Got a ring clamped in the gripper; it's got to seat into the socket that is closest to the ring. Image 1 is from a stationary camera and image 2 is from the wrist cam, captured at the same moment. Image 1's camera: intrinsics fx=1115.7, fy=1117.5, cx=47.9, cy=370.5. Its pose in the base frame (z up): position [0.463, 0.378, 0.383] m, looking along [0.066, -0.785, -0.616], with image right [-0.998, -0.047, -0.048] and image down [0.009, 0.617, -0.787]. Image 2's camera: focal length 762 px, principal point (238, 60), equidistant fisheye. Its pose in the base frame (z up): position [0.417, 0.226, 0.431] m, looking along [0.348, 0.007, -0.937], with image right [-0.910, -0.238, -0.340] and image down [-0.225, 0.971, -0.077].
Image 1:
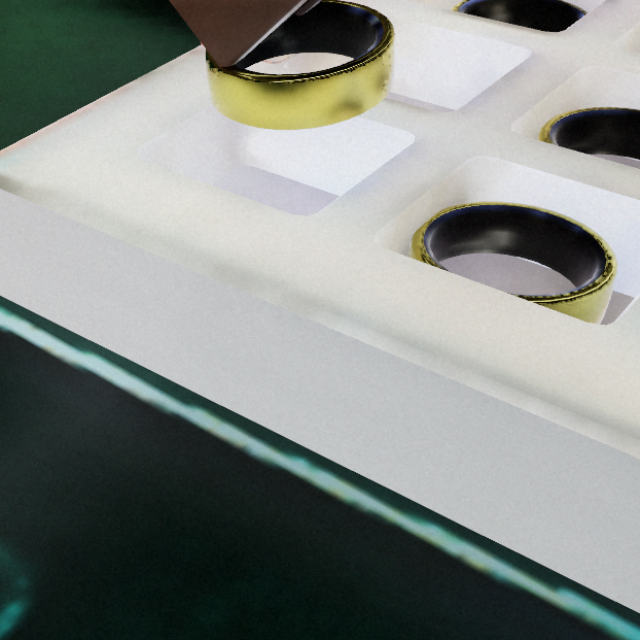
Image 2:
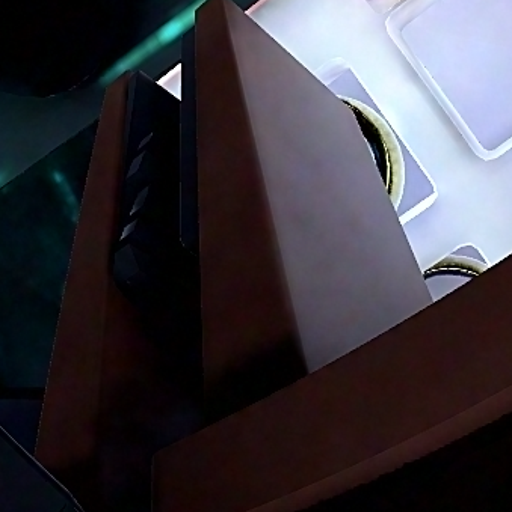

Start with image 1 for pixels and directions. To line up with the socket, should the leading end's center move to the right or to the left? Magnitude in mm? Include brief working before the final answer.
Leading end at (299, 88), socket at (274, 145)
Gap along the axis ≈ 7.3 mm
Pushed straight in, it lands at (295, 139)
Its miss has a component of 19.6 px to the right
Scale that way ≈ 7.63 px/mm
Offset = 19.6 / 7.63 = 2.6 mm
Answer: Left, 2.6 mm
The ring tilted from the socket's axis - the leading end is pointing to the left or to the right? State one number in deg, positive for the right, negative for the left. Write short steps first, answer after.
Leading end at (299, 88)
10 mm back along its center line: (297, 14)
If it were straight, that would be at (307, 12)
The difference has a component of 9.5 px to the left
At about 8.21 px/mm, that's 9.5 / 8.21 = 1.2 mm
Its back end leans asin(1.2 / 10) = 7° that way, so its leading end points to the right
Answer: +7
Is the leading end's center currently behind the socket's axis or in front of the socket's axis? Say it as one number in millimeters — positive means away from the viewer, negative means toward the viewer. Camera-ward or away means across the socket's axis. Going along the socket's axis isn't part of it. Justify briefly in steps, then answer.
Image 1: leading end at (299, 88), socket at (274, 145)
Image 2: leading end at (329, 173), socket at (320, 173)
Let g be the gap along the axis, d the offset away from image 1's camera, and s the offset to the right in image 1
s ≈ 2.6 mm
In image 1 it looks 7.4 mm out along the axis: 0.89 g + 0.45 d = 7.4
In image 2 it looks 0.3 mm across the axis (down is positive): -0.77 d + 0.64 s = 0.3
Solving: g = 7.4 mm, d = 1.8 mm
Answer: +1.8
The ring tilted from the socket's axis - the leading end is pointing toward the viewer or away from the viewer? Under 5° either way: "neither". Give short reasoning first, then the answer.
Leading end at (299, 88)
10 mm back along its center line: (297, 14)
If it were straight, that would be at (307, 12)
The difference has a component of 1.6 px toward the viewer
At about 2.96 px/mm, that's 1.6 / 2.96 = 0.5 mm
Its back end leans asin(0.5 / 10) = 3° that way, so its leading end points away from the viewer
Answer: neither
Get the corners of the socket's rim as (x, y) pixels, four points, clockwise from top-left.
(130, 154), (248, 85), (419, 136), (307, 218)
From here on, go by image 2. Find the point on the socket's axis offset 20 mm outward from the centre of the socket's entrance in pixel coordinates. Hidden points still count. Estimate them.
(285, 183)
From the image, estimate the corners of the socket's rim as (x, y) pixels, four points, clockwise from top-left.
(209, 152), (340, 53), (440, 195), (300, 289)
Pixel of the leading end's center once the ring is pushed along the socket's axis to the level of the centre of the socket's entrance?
(339, 170)
